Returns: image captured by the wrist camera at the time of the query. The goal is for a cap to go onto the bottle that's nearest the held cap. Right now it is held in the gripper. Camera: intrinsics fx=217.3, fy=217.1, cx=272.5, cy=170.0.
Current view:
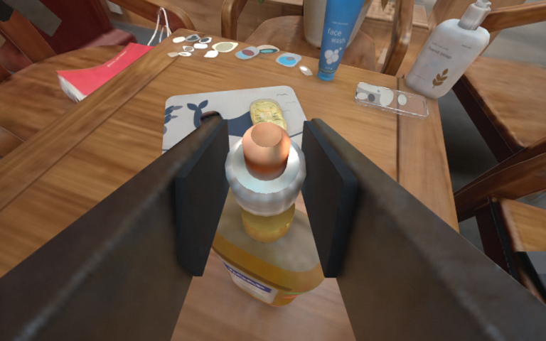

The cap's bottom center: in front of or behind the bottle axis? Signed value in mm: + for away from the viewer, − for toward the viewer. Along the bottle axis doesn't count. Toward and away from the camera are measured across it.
7.6
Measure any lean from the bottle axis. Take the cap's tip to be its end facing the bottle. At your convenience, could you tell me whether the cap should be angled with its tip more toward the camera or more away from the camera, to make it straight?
Toward
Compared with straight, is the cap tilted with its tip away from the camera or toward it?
It's tilted with its tip away from the camera.
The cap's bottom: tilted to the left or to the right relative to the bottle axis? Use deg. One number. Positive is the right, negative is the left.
1
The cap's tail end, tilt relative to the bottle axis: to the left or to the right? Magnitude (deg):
Left, 1 degree
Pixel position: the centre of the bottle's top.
[267, 205]
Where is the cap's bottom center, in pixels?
[266, 182]
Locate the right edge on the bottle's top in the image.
[295, 206]
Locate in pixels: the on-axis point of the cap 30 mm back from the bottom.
[266, 145]
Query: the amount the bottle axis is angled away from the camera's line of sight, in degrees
26 degrees
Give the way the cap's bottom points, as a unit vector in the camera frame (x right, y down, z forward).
[-0.03, 0.45, 0.89]
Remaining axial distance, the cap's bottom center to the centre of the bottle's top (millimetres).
7.1 mm
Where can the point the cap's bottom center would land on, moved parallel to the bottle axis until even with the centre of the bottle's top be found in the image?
[265, 190]
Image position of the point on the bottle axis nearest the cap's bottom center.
[268, 197]
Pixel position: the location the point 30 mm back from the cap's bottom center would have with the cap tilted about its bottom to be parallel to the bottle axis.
[267, 135]
